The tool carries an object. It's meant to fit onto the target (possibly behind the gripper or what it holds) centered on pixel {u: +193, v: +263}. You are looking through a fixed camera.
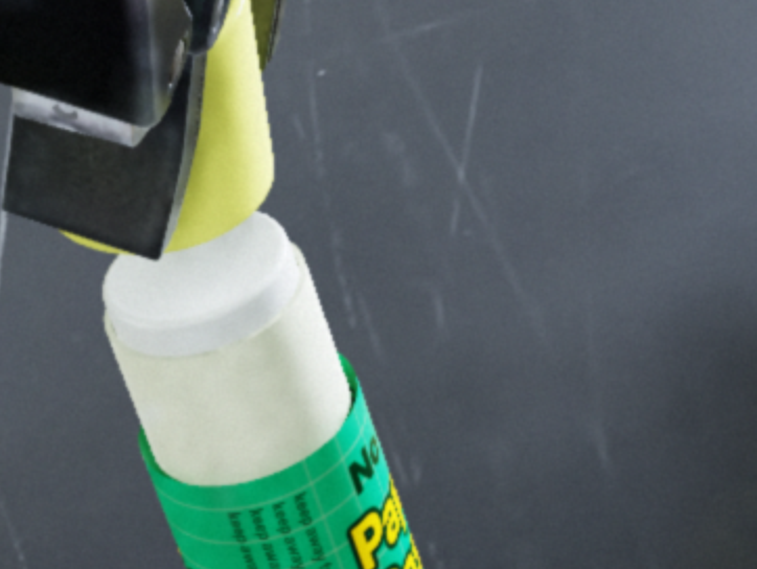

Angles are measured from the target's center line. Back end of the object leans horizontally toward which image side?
Right
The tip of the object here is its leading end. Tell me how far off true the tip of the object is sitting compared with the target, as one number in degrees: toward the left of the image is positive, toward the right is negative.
8.5°
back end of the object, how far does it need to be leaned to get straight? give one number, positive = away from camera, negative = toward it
+6.8°
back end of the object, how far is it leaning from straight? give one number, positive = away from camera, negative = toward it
-6.8°
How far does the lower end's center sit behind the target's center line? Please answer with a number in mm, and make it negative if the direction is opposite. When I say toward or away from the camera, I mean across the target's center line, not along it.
10.6
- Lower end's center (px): [157, 180]
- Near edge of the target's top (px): [212, 314]
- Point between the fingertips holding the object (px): [141, 129]
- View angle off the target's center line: 57.0°
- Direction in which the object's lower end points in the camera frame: [0.11, 0.76, 0.64]
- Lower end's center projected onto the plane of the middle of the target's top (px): [172, 223]
